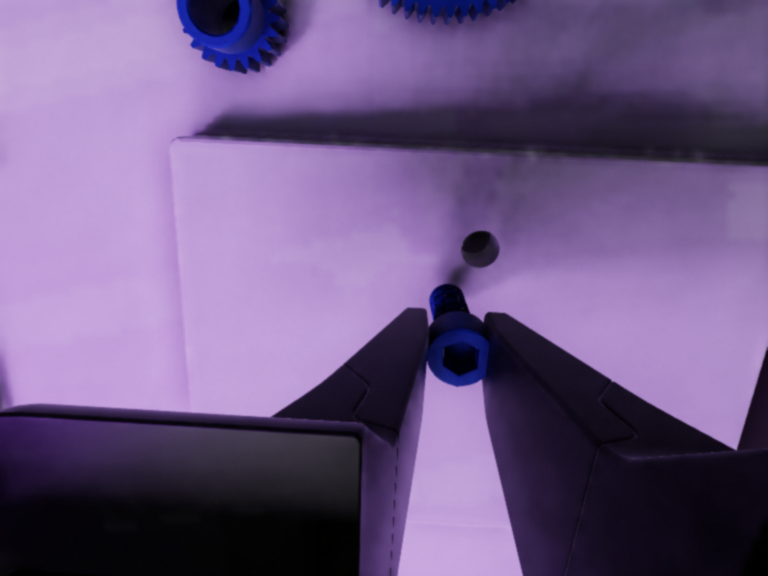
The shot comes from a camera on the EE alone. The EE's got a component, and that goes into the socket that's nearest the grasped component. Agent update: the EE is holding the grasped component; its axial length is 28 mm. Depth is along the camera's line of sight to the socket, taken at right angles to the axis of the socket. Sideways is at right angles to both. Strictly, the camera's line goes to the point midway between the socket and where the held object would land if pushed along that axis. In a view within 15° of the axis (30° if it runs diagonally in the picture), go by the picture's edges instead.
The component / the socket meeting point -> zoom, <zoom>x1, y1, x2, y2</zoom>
<zoom>330, 190, 540, 400</zoom>
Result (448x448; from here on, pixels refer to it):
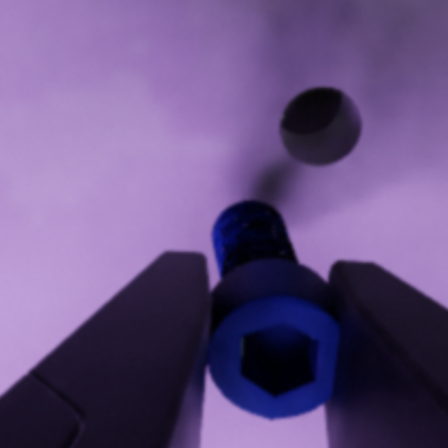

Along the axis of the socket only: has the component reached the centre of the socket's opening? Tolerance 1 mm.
no

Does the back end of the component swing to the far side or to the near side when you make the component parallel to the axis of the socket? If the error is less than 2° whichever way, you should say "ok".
near side

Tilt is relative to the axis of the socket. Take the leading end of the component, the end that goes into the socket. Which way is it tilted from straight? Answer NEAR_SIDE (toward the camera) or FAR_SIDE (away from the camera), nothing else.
NEAR_SIDE
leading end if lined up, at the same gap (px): x=327, y=138
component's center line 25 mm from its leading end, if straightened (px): x=271, y=322
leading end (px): x=248, y=232

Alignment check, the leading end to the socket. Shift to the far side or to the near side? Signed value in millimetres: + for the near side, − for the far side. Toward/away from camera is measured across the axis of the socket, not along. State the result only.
6.9
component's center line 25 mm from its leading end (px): x=263, y=341
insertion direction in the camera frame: [0.03, -0.31, 0.95]

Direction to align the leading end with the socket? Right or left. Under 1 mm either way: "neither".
right

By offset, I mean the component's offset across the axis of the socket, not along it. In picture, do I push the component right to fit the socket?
Yes
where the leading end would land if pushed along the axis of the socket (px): x=245, y=217

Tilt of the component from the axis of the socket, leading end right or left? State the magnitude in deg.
right, 3°
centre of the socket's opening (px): x=321, y=126
